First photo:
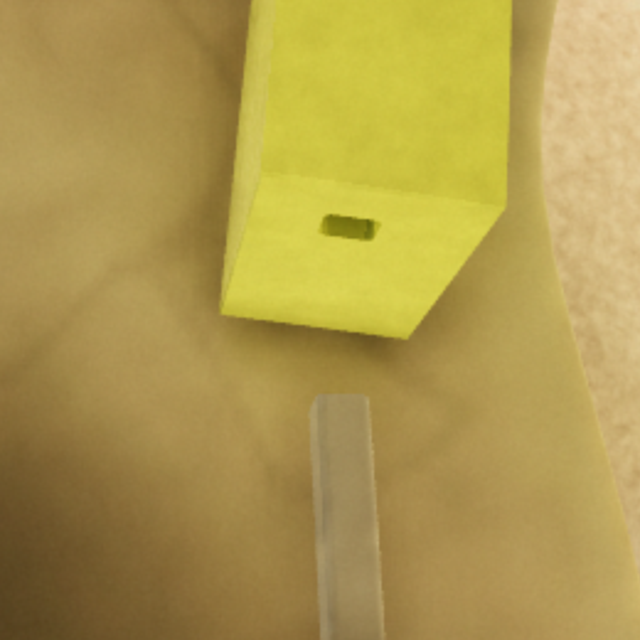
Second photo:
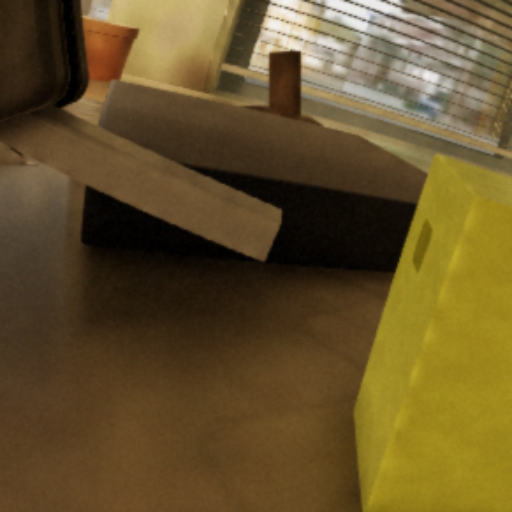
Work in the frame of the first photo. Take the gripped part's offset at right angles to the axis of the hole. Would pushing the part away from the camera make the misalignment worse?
Yes
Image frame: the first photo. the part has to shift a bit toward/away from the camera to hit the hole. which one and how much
toward, 4 mm
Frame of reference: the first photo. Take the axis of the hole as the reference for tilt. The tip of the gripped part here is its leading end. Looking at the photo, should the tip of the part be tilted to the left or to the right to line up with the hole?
To the right.
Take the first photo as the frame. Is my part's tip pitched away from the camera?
Yes.
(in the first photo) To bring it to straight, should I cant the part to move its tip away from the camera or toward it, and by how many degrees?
Tip toward the camera, 9.1°
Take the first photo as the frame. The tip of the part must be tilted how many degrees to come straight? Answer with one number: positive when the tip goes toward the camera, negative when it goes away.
+9.1°
